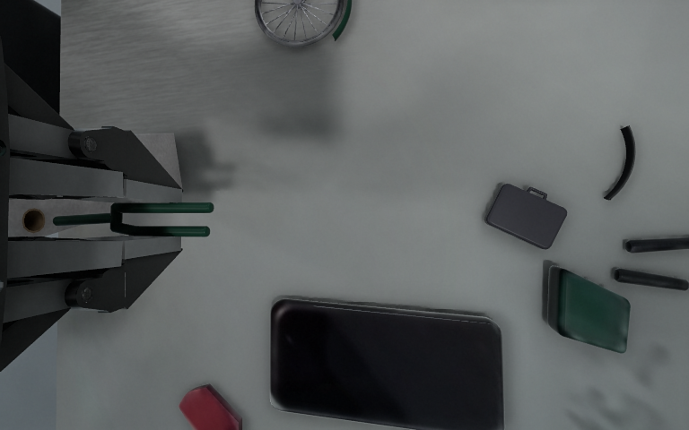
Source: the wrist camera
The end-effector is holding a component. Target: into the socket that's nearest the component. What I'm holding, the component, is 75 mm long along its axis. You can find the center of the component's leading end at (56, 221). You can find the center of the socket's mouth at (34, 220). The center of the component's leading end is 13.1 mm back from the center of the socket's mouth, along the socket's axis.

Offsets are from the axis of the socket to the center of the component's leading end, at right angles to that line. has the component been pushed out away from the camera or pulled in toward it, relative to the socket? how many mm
pulled in toward the camera, 1.6 mm
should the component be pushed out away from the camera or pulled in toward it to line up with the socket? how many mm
pushed out away from the camera, 1.6 mm
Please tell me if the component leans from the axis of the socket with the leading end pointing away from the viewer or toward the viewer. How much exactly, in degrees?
1° away
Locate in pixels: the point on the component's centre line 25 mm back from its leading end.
(105, 220)
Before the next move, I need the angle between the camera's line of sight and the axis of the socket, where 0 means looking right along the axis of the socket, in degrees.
41
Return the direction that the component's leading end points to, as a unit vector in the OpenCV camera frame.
[-0.99, 0.01, 0.16]
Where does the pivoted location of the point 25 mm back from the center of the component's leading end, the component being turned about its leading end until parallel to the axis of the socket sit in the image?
(106, 220)
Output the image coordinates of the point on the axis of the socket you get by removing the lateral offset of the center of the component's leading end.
(59, 220)
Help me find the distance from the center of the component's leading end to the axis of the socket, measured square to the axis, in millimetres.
1.6
